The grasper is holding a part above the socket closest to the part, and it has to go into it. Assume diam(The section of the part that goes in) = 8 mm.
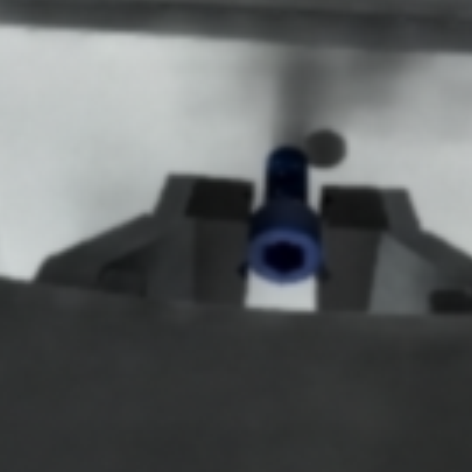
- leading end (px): [287, 161]
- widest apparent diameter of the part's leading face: 42 px
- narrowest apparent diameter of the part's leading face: 34 px
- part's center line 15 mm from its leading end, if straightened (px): [287, 209]
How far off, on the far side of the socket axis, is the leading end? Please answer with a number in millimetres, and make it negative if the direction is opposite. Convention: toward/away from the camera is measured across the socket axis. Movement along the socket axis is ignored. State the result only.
1
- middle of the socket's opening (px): [324, 150]
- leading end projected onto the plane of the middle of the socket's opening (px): [287, 155]
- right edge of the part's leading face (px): [308, 160]
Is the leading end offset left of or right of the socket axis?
left
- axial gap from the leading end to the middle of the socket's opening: 2 mm
